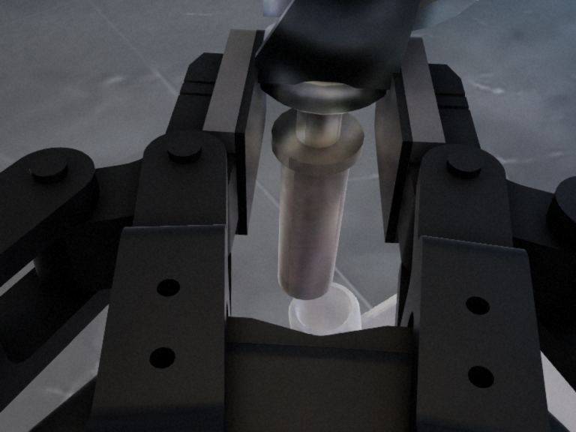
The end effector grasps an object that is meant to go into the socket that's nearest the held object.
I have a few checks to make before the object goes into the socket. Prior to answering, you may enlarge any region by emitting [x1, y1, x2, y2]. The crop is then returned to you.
[140, 50, 420, 330]
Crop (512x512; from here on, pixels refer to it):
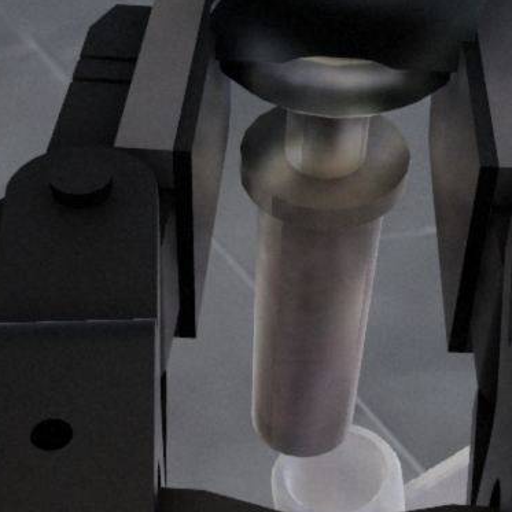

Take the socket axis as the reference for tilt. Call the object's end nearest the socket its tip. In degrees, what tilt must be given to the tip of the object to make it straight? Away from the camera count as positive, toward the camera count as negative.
-5°

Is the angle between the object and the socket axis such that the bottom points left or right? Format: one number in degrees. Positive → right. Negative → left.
-9

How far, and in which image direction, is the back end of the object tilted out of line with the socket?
9° to the right

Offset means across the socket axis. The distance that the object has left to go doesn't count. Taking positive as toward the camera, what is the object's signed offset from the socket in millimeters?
+1 mm

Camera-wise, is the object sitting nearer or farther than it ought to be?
nearer

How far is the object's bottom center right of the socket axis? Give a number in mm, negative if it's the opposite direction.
-4
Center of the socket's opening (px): [335, 470]
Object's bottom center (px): [301, 424]
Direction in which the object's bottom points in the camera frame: [-0.05, 0.65, 0.76]

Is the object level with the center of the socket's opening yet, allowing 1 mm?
No
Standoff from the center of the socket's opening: 13 mm
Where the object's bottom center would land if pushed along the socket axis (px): [309, 478]
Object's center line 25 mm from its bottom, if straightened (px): [283, 303]
